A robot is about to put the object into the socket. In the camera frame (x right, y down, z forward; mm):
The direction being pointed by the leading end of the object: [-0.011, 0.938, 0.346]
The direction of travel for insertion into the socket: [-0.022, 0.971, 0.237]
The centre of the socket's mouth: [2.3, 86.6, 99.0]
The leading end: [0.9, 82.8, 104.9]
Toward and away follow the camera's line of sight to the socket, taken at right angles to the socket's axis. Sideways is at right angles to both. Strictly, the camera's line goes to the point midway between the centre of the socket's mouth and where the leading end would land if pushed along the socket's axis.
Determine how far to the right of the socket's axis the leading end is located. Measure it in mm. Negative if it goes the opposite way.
-2
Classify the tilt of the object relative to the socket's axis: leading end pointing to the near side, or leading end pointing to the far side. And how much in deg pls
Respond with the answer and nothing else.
7° to the far side
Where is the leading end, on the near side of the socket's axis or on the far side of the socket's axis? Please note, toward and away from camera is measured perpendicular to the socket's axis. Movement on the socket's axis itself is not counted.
far side
